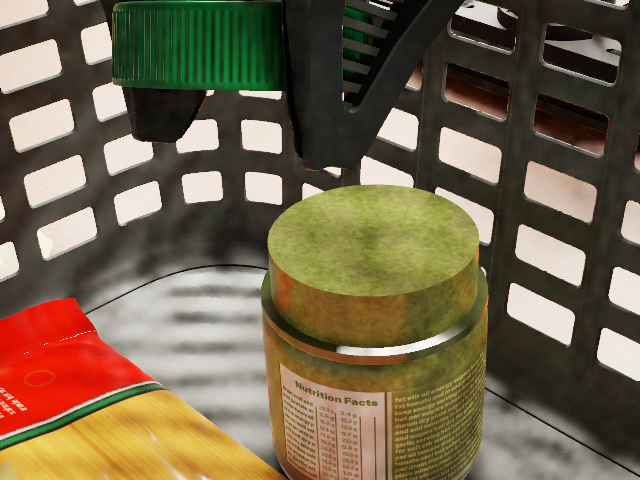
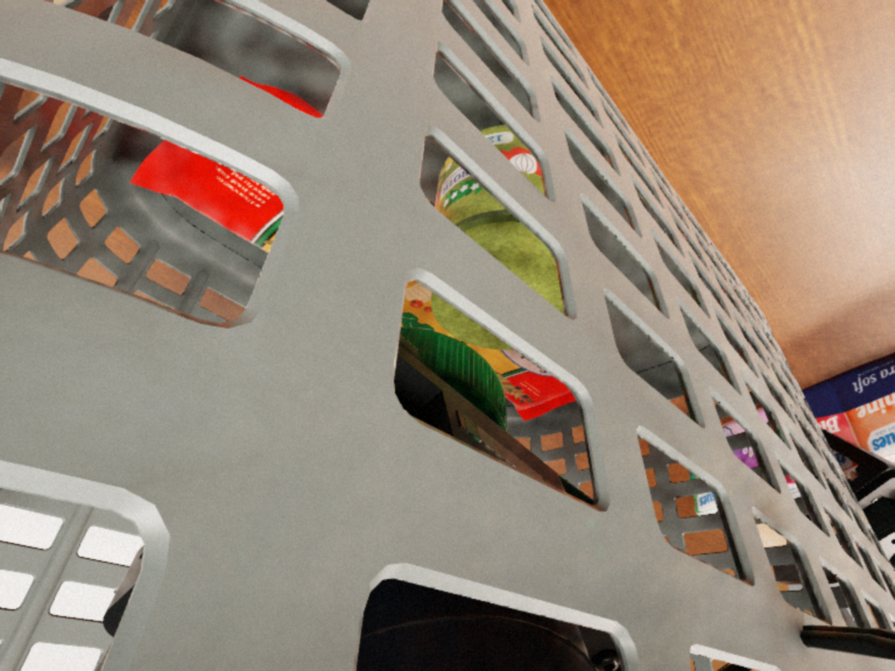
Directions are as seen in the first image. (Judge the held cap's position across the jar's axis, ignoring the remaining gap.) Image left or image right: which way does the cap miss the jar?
Image left
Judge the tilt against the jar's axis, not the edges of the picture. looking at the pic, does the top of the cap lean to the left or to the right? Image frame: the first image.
right
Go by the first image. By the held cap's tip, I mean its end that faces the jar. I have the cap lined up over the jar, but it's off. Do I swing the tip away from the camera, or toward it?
Away from the camera.
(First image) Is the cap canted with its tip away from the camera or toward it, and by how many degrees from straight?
Tip toward the camera, 22°
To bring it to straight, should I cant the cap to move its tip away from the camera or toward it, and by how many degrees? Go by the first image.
Tip away from the camera, 22°
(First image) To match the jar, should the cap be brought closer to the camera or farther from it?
Closer
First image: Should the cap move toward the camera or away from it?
toward
